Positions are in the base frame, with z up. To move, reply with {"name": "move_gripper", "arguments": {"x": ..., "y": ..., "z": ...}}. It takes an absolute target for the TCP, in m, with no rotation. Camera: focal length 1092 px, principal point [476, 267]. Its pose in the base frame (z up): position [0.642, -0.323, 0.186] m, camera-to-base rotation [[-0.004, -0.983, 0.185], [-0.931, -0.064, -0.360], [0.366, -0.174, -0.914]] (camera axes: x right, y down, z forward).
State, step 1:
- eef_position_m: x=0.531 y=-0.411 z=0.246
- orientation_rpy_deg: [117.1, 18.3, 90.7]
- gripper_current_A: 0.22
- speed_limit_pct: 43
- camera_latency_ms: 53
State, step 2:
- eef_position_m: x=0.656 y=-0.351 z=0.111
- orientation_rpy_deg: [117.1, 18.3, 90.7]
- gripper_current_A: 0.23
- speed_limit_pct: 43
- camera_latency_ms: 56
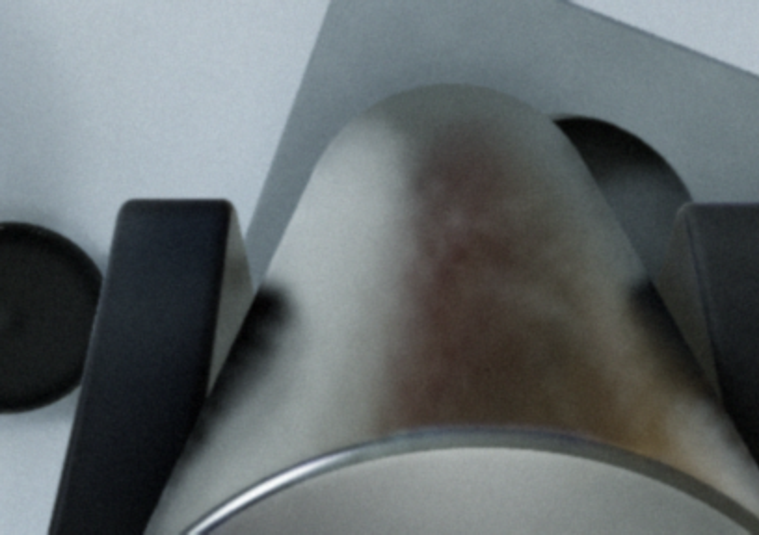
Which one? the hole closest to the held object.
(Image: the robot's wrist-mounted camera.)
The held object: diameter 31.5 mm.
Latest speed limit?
43%
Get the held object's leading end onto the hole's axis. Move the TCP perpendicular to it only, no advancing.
{"name": "move_gripper", "arguments": {"x": 0.651, "y": -0.359, "z": 0.115}}
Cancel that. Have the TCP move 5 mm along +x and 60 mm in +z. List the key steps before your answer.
Now at x=0.656 y=-0.351 z=0.111
Move by x=0.005 y=0.000 z=0.060
x: 0.656 + 0.005 = 0.661
y: -0.351 + 0.000 = -0.351
z: 0.111 + 0.060 = 0.171
=> {"name": "move_gripper", "arguments": {"x": 0.661, "y": -0.351, "z": 0.171}}
